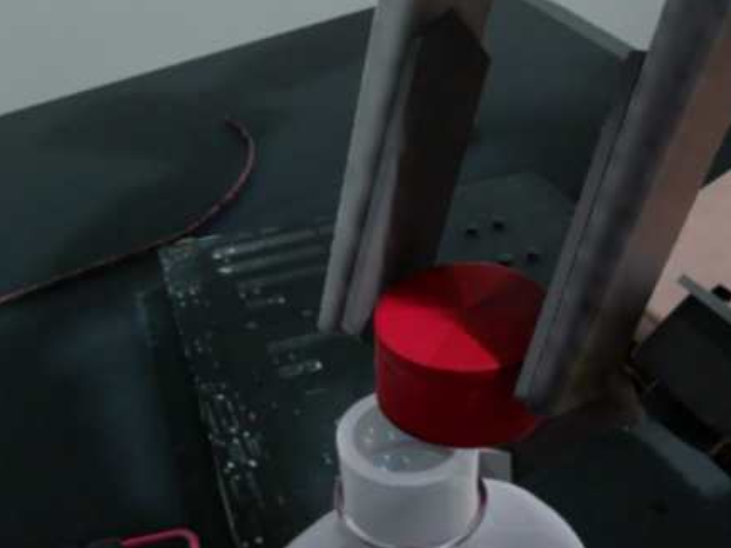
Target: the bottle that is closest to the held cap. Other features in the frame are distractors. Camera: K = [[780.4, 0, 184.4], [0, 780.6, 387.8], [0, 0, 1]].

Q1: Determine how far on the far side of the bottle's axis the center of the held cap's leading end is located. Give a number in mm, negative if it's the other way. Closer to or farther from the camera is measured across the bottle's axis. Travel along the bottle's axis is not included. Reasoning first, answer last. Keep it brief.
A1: Bottom at (461, 387), bottle at (405, 433)
Gap along the axis ≈ 3.3 mm
Pushed straight on, it lands at (460, 400)
Its miss has a component of 32.9 px away from the camera
Scale that way ≈ 3.82 px/mm
Offset = 32.9 / 3.82 = 8.6 mm
=> 8.6
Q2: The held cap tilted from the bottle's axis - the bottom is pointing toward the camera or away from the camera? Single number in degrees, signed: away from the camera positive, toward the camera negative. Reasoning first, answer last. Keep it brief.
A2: If it were straight, the held cap would be seen about 47° from end-on
It's seen about 47° from end-on
Its rear end leans 47 - 47 = 0°
=> 0
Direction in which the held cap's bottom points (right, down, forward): [0.21, 0.73, 0.66]
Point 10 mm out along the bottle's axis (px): (403, 393)
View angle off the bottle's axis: 44°
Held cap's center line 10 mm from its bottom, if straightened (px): (461, 345)
